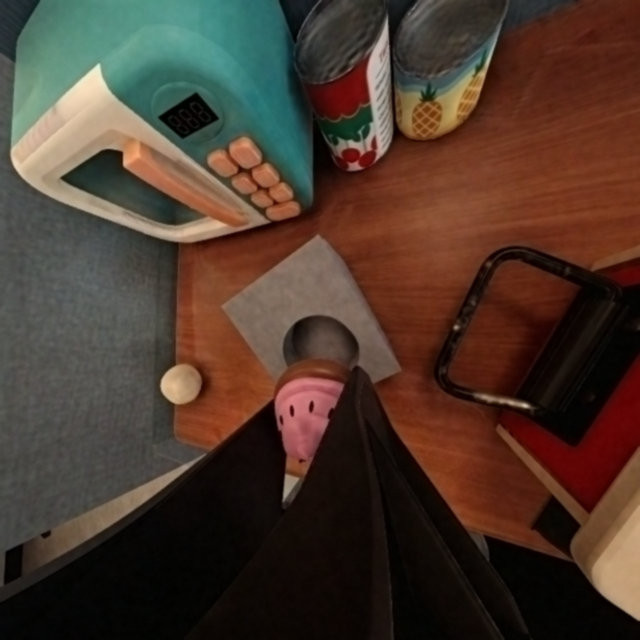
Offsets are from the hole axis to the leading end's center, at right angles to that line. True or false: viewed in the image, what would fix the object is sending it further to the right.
False

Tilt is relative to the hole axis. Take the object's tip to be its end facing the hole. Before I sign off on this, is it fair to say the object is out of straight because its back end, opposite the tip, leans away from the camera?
Yes

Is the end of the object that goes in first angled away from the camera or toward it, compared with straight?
toward

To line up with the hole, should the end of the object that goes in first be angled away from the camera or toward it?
away

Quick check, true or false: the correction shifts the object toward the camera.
True
